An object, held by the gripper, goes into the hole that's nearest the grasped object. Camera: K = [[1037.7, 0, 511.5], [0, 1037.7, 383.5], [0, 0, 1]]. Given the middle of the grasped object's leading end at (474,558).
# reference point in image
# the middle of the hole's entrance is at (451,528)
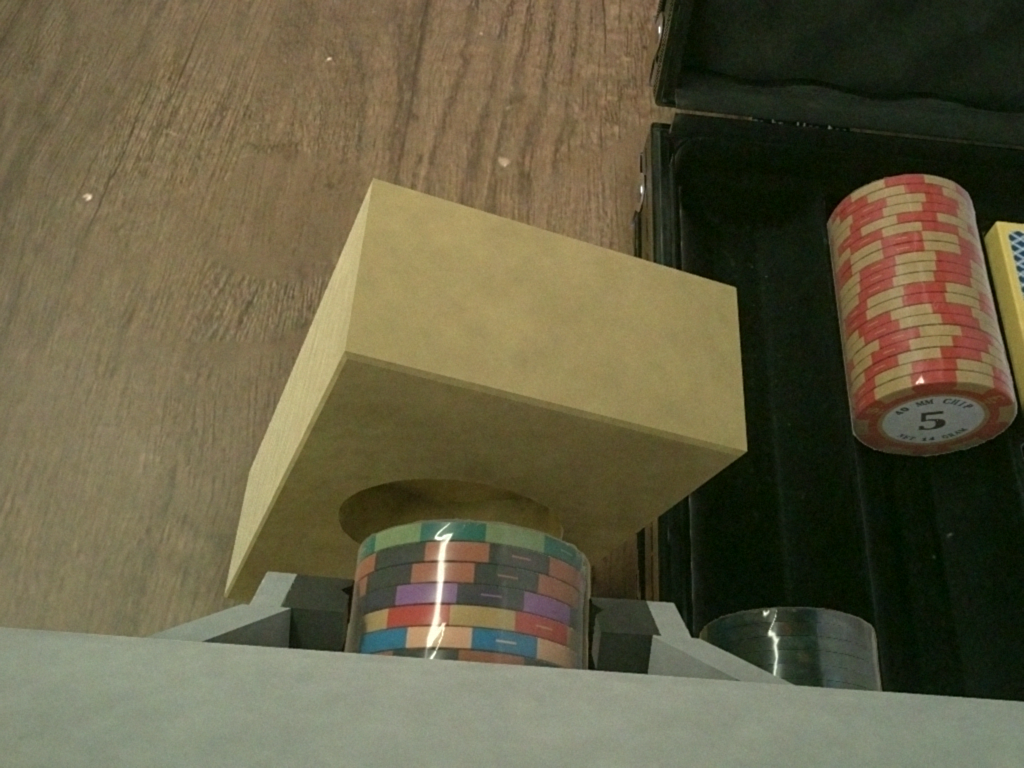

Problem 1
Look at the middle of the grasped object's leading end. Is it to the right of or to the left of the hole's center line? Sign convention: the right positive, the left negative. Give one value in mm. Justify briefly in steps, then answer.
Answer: Leading end at (474,558), hole at (451,528)
Gap along the axis ≈ 8.7 mm
Pushed straight in, it lands at (478,513)
Its miss has a component of 25.4 px to the right
Scale that way ≈ 5.42 px/mm
Offset = 25.4 / 5.42 = 4.7 mm
Answer: +4.7
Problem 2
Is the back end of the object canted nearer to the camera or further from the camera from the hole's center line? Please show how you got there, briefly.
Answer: Leading end at (474,558)
10 mm back along its center line: (470,614)
If it were straight, that would be at (470,613)
The difference has a component of 0.8 px further from the camera
At about 1.87 px/mm, that's 0.8 / 1.87 = 0.4 mm
Its back end leans asin(0.4 / 10) = 2° that way, so its leading end points nearer to the camera
Answer: further
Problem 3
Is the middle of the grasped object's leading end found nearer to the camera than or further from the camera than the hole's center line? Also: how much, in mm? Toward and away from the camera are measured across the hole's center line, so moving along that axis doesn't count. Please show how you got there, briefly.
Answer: Leading end at (474,558), hole at (451,528)
Gap along the axis ≈ 8.7 mm
Pushed straight in, it lands at (478,513)
Its miss has a component of 17.2 px nearer to the camera
Scale that way ≈ 2.15 px/mm
Offset = 17.2 / 2.15 = 8.0 mm
Answer: nearer, 8.0 mm
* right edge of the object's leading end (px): (590,567)
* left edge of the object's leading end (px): (357,549)
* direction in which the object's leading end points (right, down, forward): [0.06, -0.88, 0.48]
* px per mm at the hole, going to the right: 5.3
